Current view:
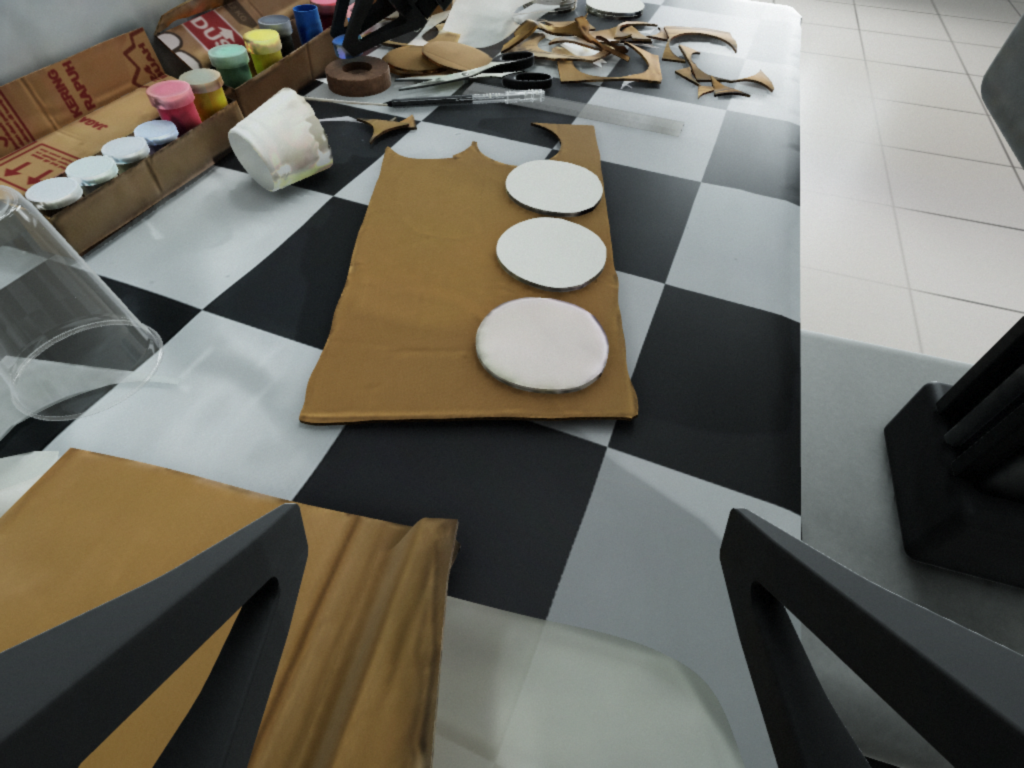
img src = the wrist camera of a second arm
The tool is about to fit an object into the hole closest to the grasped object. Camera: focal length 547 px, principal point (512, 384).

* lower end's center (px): (350, 52)
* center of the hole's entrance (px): (357, 67)
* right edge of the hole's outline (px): (372, 66)
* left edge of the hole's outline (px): (341, 68)
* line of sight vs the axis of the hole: 70°
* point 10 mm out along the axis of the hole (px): (355, 56)
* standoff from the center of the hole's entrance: 8.1 mm
